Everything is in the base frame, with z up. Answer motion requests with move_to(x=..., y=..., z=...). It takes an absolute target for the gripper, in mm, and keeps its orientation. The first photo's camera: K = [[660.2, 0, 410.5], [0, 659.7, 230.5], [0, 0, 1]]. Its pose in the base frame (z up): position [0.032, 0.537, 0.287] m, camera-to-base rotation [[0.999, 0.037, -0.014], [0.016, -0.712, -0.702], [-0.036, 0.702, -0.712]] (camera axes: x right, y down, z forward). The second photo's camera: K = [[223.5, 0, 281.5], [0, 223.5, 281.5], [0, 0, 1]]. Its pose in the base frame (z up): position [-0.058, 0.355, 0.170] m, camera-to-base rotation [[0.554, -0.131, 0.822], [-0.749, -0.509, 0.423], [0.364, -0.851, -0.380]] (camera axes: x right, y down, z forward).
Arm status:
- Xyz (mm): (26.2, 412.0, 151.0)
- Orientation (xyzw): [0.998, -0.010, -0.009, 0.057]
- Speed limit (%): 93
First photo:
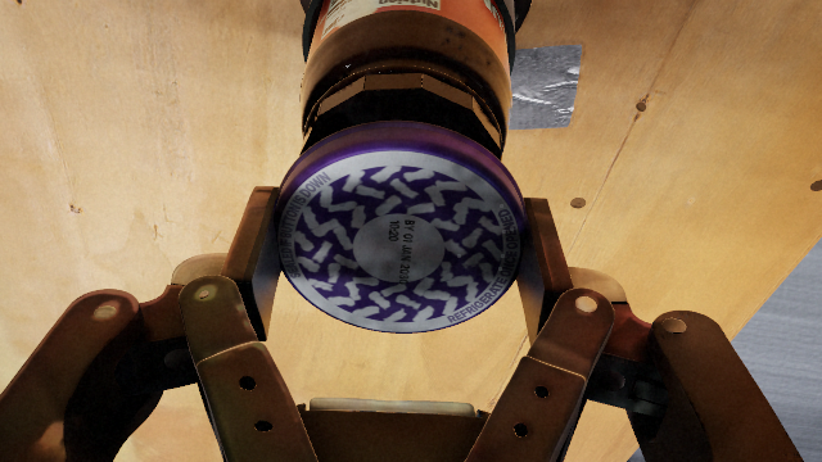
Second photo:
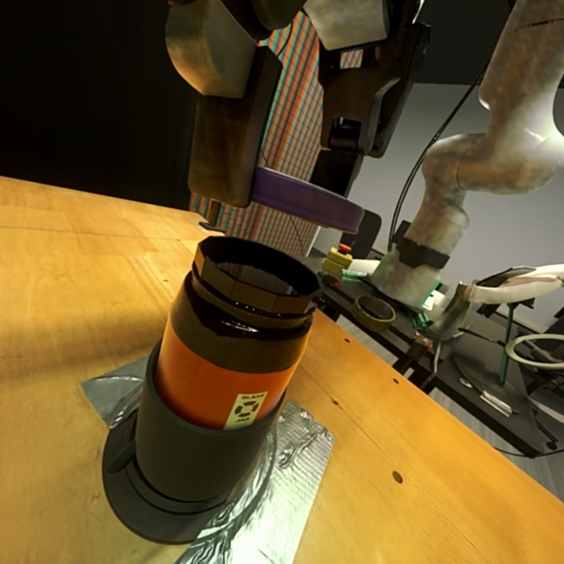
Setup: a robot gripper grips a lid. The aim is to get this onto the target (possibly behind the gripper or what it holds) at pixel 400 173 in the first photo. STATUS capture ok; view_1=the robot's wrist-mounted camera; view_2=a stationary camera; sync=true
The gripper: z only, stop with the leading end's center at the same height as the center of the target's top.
move_to(x=26.2, y=412.0, z=125.5)
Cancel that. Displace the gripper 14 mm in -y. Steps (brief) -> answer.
Now at (26.2, 412.0, 151.0)
Move by (0.0, -14.0, 0.0)
x: 26.2 + 0.0 = 26.2
y: 412.0 - 14.0 = 398.0
z: 151.0 + 0.0 = 151.0
Final answer: move_to(x=26.2, y=398.0, z=151.0)
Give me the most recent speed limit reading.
93%
